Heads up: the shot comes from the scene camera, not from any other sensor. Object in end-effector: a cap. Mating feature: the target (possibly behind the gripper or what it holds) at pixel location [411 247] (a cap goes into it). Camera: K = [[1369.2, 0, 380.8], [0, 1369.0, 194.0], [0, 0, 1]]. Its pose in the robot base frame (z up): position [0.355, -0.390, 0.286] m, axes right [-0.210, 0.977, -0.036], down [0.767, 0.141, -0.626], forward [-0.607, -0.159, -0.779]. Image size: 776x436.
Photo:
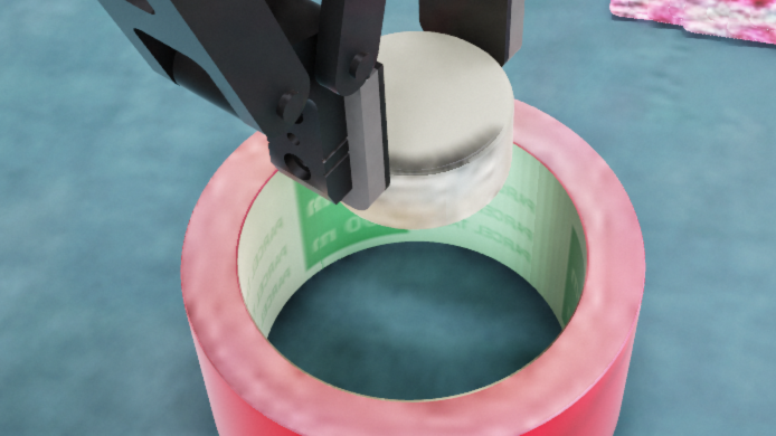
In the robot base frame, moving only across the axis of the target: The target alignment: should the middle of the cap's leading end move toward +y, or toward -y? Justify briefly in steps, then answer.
Move to the right ≈ -1.6 mm, along [-0.22, 0.98, 0.00]
Move away from the viewer ≈ -13.2 mm, along [-0.98, -0.22, 0.00]
y: -1.6 × 0.98 + -13.2 × -0.22 = 1.3 mm
Answer: +y

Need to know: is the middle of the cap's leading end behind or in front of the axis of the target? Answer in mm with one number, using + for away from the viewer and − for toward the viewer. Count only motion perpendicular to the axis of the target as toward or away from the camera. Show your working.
Leading end at [416, 156], target at [411, 247]
Gap along the axis ≈ 14.5 mm
Pushed straight in, it lands at [417, 199]
Its miss has a component of 48.0 px away from the viewer
Scale that way ≈ 3.63 px/mm
Offset = 48.0 / 3.63 = 13.2 mm
Answer: 13.2

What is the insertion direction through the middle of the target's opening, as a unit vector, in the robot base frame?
[0.00, 0.00, -1.00]

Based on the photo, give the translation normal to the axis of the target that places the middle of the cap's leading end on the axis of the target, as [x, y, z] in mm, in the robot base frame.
[13.2, 1.3, 0.0]

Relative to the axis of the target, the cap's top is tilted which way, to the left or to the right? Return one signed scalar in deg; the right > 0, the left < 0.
-1

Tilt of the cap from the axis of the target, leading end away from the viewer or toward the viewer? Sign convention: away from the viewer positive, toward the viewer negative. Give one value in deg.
-1
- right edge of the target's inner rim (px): [588, 242]
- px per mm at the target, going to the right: 4.6
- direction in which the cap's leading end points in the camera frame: [0.05, 0.63, 0.77]
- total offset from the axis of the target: 13.3 mm
